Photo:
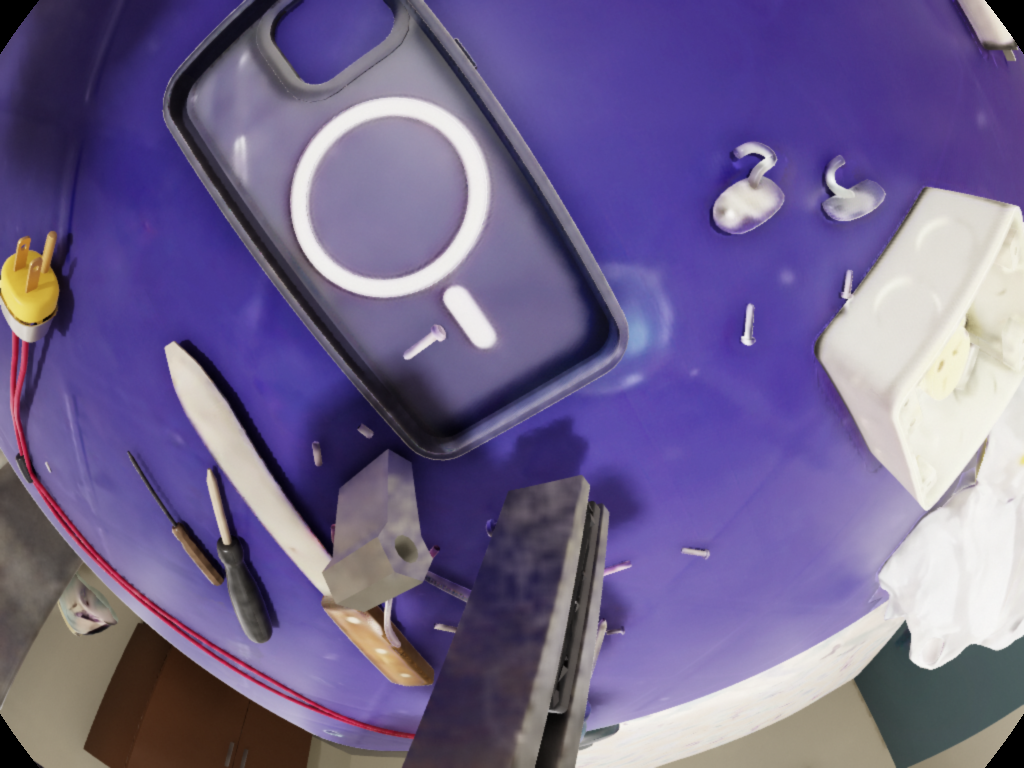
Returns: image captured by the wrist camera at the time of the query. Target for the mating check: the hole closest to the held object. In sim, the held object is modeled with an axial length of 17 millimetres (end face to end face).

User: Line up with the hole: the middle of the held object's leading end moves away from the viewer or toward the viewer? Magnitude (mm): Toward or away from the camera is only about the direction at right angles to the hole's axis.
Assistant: 2 mm away

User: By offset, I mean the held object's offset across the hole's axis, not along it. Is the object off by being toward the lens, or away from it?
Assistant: Toward the lens, 2 mm.

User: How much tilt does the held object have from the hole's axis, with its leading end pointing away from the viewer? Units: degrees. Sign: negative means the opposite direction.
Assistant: 1
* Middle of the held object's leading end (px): (489, 530)
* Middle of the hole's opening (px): (406, 548)
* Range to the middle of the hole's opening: 12.6 cm
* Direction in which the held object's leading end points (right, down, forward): [-0.84, 0.44, 0.31]
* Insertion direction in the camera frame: [-0.77, 0.59, 0.25]
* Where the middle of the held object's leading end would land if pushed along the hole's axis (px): (415, 572)
